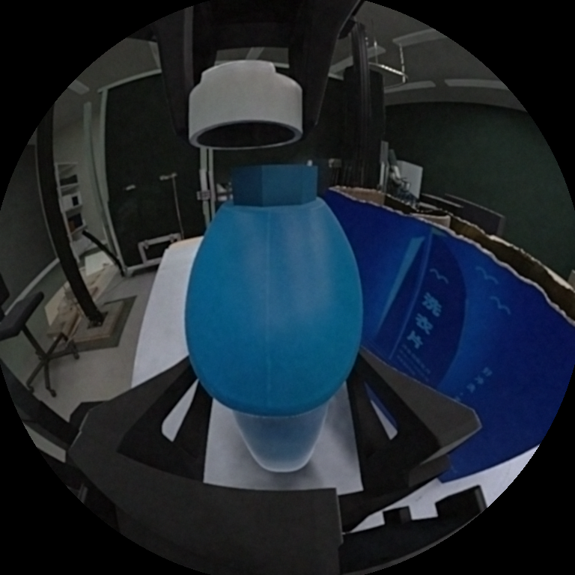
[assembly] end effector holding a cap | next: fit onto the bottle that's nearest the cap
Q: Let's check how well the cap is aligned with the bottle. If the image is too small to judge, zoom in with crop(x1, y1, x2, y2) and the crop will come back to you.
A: crop(90, 0, 320, 230)
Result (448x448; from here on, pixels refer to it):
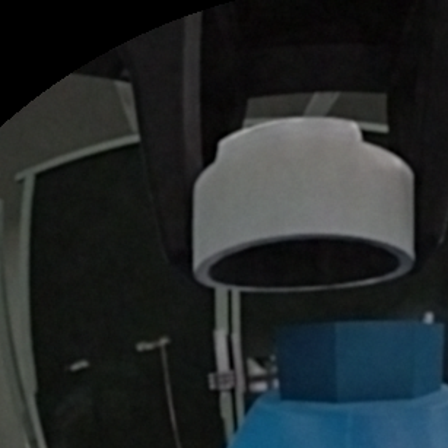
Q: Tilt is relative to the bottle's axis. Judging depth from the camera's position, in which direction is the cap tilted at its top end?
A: Away from the camera's position
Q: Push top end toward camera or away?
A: toward
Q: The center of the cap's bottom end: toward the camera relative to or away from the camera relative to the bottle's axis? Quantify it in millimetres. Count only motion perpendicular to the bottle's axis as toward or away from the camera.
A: Can't tell exactly from this view: somewhere between 12.0 mm toward and 4.0 mm away. I'd look again from closer, or from another side.
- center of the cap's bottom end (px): (304, 269)
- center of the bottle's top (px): (355, 322)
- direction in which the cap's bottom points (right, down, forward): [0.01, 0.89, 0.46]
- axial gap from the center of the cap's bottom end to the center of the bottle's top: 8.8 mm
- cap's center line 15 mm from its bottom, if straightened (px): (303, 179)
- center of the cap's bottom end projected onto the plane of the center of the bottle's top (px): (305, 325)
